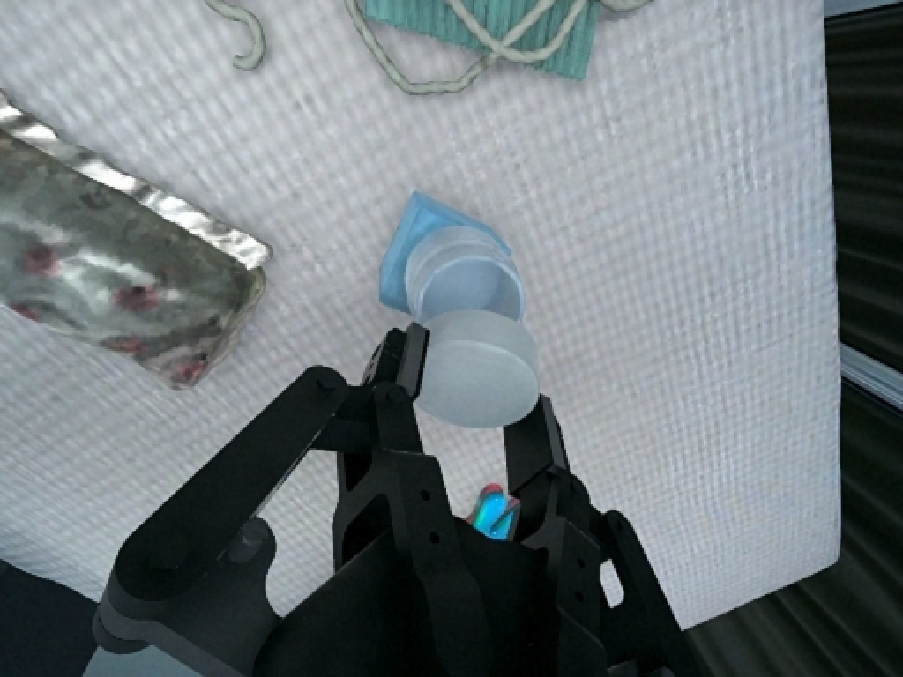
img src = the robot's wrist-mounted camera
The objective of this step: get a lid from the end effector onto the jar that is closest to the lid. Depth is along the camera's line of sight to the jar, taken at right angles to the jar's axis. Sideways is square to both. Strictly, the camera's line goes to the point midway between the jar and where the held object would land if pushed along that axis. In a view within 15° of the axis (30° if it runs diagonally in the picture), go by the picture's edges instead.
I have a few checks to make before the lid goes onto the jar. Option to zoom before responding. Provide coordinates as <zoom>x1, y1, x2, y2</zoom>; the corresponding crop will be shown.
<zoom>340, 190, 600, 450</zoom>
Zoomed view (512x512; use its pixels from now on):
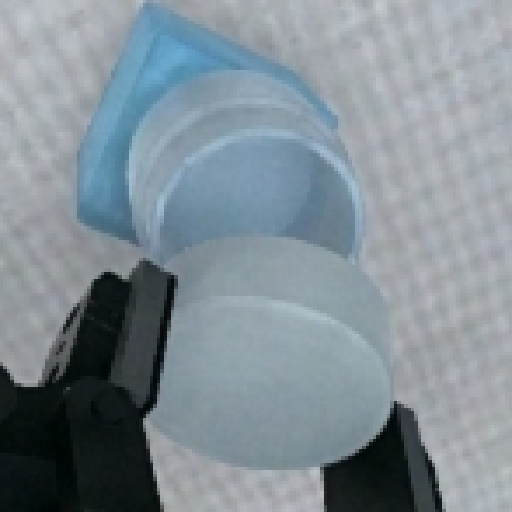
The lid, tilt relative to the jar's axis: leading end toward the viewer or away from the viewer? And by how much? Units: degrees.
10° toward
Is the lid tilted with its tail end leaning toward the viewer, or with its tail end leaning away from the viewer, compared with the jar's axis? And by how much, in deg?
10° away
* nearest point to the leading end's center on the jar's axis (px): (269, 255)
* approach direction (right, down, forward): [-0.14, -0.46, 0.88]
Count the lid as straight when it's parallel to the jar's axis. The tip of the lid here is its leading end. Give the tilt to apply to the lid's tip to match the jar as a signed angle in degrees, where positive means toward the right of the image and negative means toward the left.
-21°
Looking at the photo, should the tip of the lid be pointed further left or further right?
It should be pointed further left.
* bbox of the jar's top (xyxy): [149, 128, 366, 330]
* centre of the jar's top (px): (259, 235)
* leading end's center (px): (267, 326)
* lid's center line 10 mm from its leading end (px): (261, 363)
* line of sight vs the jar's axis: 26°
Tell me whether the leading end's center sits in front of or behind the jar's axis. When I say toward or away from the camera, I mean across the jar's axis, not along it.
behind
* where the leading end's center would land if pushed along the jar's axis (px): (258, 303)
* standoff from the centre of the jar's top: 0.010 m
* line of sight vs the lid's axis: 47°
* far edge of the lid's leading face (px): (307, 402)
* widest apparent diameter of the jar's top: 222 px
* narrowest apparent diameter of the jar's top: 198 px
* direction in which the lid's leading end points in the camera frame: [0.15, -0.69, 0.71]
